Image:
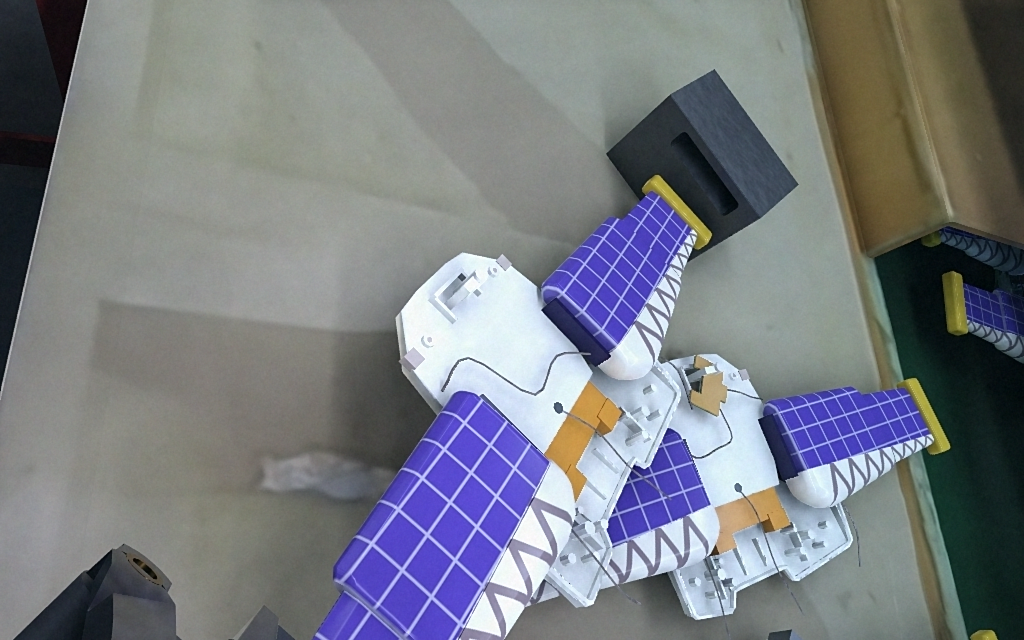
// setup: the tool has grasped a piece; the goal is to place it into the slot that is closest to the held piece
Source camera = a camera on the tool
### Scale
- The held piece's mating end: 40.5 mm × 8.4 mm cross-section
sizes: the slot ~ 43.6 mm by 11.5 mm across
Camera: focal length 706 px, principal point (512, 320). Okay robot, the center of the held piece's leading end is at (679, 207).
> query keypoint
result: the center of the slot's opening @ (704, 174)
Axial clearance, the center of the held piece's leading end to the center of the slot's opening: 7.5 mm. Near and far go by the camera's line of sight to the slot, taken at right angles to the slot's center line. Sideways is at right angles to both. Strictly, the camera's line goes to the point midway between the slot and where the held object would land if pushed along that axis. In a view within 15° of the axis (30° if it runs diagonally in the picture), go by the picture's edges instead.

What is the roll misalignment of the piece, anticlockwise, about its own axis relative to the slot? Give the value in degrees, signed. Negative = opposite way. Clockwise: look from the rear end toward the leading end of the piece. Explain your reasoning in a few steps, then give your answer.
Across its leading end, its midline runs from (651, 177) to (707, 238)
Matched to the slot, that would run from (652, 176) to (707, 238)
So it's rolled about 1° anticlockwise
=> 1
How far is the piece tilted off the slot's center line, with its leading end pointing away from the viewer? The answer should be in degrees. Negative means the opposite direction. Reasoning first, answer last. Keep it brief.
Leading end at (679, 207)
50 mm back along its center line: (649, 256)
If it were straight, that would be at (620, 252)
The difference has a component of 17.8 px toward the viewer
At about 1.69 px/mm, that's 17.8 / 1.69 = 10.5 mm
Its rear end leans asin(10.5 / 50) = 12° that way, so its leading end points away from the viewer
=> 12
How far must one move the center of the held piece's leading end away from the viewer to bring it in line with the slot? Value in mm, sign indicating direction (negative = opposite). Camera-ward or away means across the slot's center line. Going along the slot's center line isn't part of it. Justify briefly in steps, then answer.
Leading end at (679, 207), slot at (704, 174)
Gap along the axis ≈ 7.5 mm
Pushed straight in, it lands at (687, 201)
Its miss has a component of 29.4 px away from the viewer
Scale that way ≈ 1.75 px/mm
Offset = 29.4 / 1.75 = 16.8 mm
=> -16.8
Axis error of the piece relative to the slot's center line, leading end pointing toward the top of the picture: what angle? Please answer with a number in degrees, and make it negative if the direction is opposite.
10
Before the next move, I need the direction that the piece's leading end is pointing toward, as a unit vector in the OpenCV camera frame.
[0.43, -0.53, 0.73]
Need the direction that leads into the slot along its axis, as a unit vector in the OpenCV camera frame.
[0.66, -0.48, 0.58]
